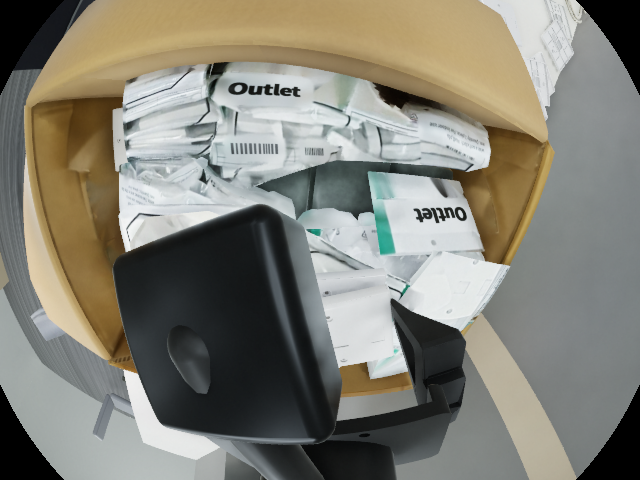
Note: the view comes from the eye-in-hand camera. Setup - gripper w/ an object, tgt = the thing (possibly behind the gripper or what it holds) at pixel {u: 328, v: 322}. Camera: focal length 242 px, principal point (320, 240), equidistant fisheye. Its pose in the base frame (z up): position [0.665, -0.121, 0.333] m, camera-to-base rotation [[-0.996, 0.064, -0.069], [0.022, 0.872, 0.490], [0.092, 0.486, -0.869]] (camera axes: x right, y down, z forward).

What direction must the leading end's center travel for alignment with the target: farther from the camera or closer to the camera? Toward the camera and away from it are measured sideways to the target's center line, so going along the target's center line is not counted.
Closer
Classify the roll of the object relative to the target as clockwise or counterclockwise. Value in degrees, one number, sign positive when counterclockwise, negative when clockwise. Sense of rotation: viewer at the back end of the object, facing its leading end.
13
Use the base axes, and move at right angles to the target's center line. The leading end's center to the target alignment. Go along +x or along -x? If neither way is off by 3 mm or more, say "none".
+x
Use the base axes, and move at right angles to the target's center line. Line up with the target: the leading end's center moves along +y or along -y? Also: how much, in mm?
-y, 6.5 mm
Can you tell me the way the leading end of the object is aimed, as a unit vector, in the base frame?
[-0.07, -0.06, -1.00]
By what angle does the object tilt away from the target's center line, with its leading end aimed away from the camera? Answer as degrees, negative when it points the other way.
-3
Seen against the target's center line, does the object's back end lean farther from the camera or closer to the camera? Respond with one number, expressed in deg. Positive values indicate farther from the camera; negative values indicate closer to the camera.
3
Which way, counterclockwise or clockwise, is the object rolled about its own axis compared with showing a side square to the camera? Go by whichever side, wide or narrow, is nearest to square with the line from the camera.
Counterclockwise
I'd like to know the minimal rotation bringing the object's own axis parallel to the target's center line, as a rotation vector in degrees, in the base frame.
[3, -4, 0]
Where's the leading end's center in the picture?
(336, 333)
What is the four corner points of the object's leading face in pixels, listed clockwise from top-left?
(262, 307), (387, 283), (392, 349), (300, 364)
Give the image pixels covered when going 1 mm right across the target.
1.2
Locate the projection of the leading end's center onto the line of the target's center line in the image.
(329, 329)
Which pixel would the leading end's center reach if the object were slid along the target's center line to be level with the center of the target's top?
(335, 326)
